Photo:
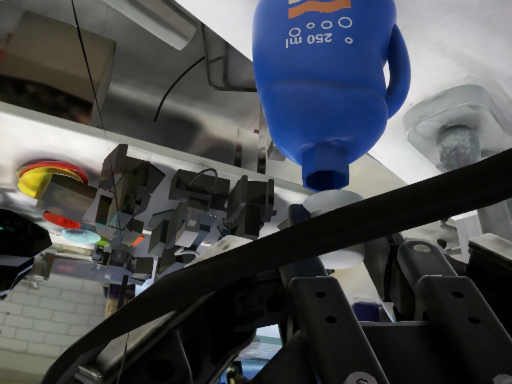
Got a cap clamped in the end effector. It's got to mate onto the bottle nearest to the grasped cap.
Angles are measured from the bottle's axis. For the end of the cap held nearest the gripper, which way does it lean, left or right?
right

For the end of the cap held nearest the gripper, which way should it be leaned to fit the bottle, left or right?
left

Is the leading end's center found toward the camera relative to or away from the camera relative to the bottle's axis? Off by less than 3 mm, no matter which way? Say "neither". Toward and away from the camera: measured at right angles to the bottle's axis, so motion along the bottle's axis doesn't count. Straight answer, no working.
neither

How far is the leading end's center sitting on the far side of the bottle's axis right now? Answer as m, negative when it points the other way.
+0.0018

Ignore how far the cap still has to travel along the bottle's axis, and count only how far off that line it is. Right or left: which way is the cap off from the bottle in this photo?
It's off to the right.

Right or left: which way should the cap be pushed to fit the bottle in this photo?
It should be pushed to the left.

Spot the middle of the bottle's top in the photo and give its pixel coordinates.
(325, 181)

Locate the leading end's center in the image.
(333, 204)

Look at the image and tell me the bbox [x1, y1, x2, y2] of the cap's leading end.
[302, 188, 365, 219]

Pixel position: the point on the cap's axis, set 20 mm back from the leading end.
(338, 252)

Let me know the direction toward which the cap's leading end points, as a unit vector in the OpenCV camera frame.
[0.01, -0.86, 0.51]

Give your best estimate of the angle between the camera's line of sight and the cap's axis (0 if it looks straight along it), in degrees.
61 deg

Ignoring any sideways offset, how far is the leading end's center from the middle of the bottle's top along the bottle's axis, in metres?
0.0101 m

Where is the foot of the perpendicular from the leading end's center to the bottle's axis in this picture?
(326, 203)

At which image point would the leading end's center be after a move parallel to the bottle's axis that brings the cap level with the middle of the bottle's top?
(332, 183)
